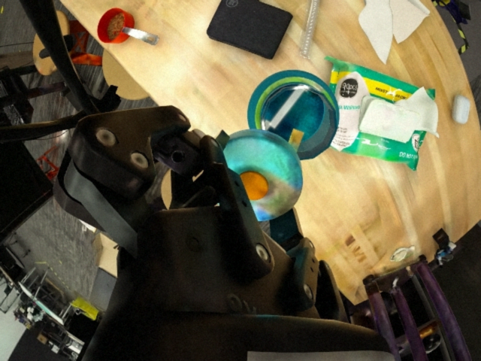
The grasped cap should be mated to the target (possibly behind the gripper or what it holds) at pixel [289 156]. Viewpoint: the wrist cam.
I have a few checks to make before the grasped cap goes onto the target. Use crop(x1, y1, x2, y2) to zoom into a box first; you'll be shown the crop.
crop(180, 110, 340, 270)
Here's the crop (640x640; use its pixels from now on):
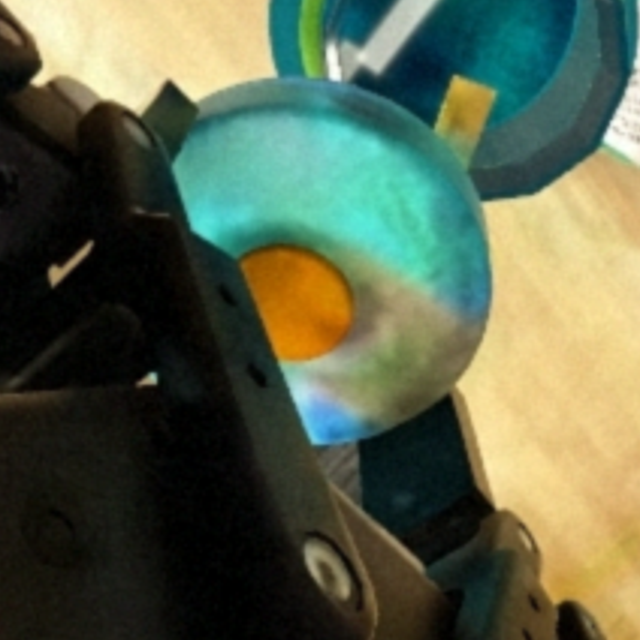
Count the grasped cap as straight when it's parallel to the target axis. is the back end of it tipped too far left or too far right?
left
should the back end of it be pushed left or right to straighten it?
right
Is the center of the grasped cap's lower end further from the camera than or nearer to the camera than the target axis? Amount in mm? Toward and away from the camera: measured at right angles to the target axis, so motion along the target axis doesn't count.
5.0 mm further
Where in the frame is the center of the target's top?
(439, 187)
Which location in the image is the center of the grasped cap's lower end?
(301, 252)
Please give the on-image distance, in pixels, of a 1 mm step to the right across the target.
4.9
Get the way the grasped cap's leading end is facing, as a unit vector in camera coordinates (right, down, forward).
[0.18, -0.51, 0.84]
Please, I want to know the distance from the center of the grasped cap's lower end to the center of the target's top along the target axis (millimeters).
17.2
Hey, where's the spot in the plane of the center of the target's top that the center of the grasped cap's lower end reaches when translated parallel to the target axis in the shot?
(306, 217)
